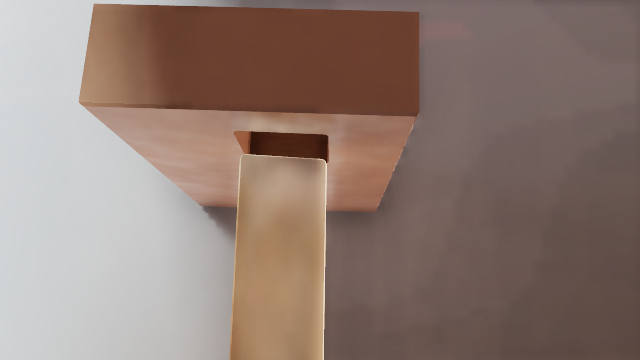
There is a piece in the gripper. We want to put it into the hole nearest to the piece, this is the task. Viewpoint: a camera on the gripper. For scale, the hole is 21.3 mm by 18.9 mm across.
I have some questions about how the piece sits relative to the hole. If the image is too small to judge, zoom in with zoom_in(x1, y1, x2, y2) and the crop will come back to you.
zoom_in(170, 30, 500, 360)
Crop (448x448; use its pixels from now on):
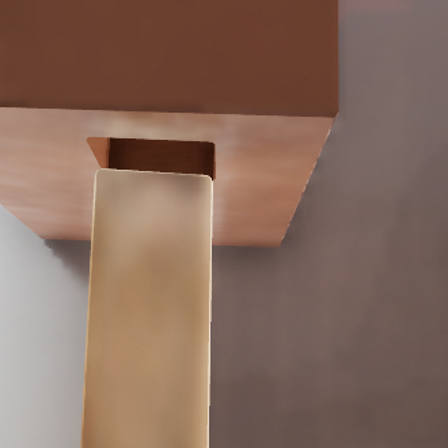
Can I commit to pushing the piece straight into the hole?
No. Swing the piece's tail end 2° to the near side, pivoting on its leading end. Twist it 7° counterclockwise, as seen from its tail end. Move the piece 2 mm to the near side. Then push it straight in.
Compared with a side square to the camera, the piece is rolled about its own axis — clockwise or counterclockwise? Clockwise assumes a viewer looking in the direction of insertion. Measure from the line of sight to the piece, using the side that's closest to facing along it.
Clockwise
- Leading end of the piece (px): (152, 184)
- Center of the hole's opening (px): (155, 160)
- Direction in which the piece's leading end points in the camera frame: [0.03, -0.98, 0.20]
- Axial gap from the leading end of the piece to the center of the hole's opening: 3 mm
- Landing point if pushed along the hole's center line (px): (153, 164)
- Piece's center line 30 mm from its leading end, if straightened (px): (141, 377)
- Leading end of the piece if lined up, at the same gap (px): (154, 180)
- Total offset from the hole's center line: 2 mm
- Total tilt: 2°
